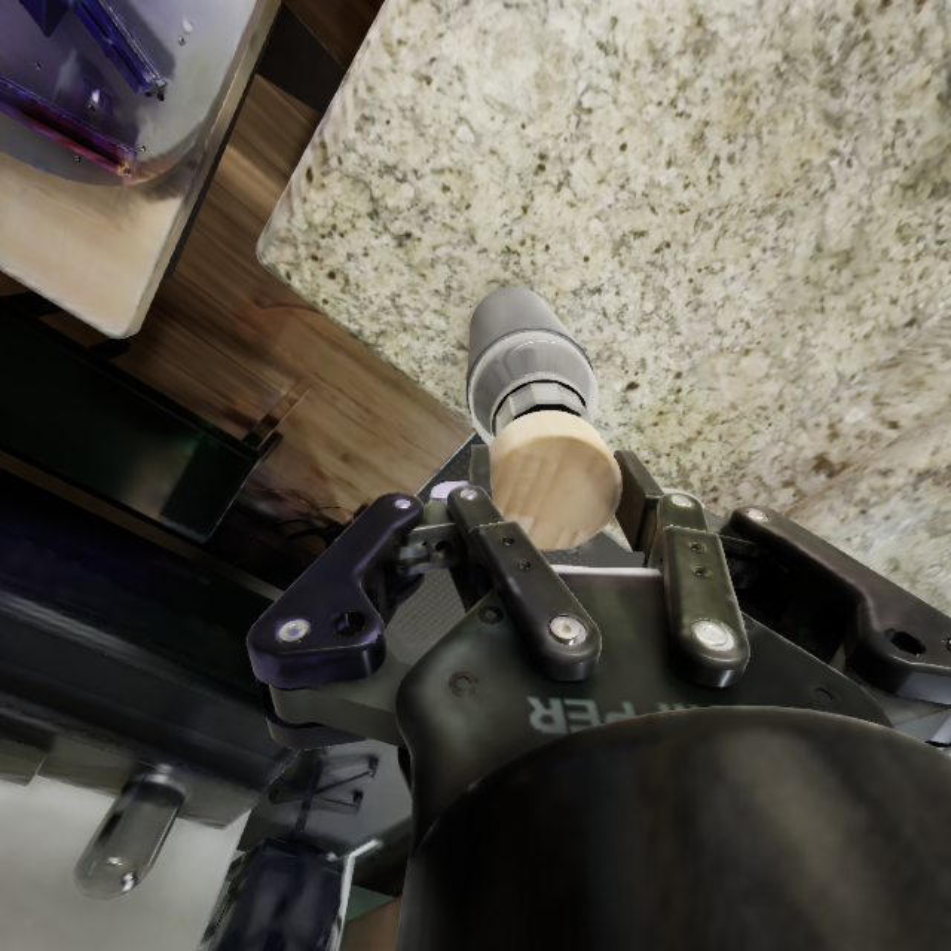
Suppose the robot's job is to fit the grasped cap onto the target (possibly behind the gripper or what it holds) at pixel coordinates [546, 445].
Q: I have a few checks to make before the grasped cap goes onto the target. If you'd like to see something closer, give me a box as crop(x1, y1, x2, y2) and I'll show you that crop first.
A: crop(430, 330, 640, 540)
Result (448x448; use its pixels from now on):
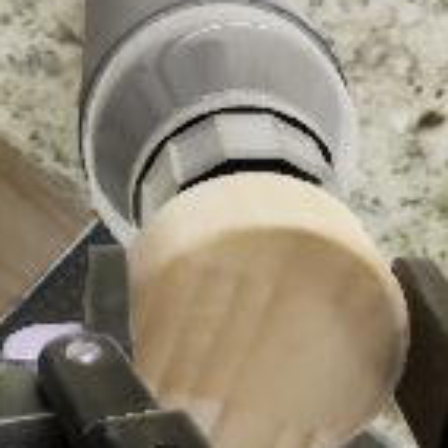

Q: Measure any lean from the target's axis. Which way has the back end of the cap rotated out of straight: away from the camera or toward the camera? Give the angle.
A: Toward the camera, 3°

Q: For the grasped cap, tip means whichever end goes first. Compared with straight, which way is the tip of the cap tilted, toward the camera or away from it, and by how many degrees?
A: Away from the camera, 3°

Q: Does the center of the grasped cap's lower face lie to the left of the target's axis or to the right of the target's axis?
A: Left

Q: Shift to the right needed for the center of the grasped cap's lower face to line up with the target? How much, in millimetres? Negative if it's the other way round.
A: +3.2

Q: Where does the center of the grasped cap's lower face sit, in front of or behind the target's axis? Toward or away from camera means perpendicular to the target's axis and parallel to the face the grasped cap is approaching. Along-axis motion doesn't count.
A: Behind

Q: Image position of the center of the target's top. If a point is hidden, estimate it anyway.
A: [248, 247]

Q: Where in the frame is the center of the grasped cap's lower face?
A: [245, 296]

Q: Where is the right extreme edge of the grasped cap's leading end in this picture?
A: [374, 258]

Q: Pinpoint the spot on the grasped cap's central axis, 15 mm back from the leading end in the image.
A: [257, 333]

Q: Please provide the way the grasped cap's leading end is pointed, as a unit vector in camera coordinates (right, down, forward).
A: [0.01, -0.45, 0.89]

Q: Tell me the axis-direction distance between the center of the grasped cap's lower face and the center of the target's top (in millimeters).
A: 15.1

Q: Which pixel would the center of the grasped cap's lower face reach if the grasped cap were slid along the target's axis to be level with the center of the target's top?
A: [235, 259]
